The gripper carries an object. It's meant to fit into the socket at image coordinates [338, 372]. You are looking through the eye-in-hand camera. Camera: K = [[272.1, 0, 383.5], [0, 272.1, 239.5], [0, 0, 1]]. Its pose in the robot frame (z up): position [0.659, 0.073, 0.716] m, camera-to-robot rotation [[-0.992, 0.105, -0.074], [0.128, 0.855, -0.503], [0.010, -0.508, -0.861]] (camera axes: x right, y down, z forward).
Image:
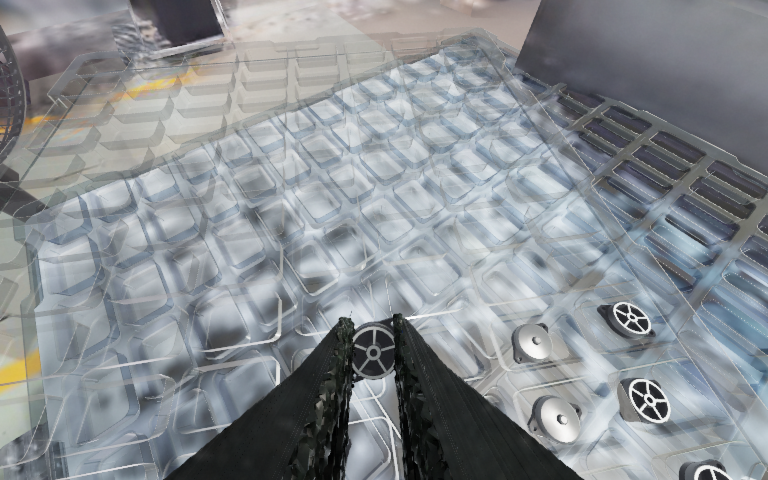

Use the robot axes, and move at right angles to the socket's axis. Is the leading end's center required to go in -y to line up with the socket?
No
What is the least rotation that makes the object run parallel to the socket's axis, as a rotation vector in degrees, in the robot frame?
[23, -2, 0]
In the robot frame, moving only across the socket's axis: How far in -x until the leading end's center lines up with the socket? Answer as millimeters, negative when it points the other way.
-17.7
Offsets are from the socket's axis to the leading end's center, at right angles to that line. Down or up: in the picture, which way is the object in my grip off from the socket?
up
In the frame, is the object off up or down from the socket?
up
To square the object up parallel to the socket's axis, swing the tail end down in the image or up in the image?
Up
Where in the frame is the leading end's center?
(373, 347)
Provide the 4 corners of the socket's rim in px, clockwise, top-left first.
(292, 350), (378, 335), (387, 396), (292, 414)
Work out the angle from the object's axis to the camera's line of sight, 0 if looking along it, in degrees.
14 deg
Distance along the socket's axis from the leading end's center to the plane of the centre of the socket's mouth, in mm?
Unclear from nearly end-on: probably 26 to 42 mm. A look from the side would help.
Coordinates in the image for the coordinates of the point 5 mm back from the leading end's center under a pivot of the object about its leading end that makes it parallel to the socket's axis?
(373, 345)
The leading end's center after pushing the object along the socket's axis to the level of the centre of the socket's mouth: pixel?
(375, 359)
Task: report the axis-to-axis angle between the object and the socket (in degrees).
23 deg
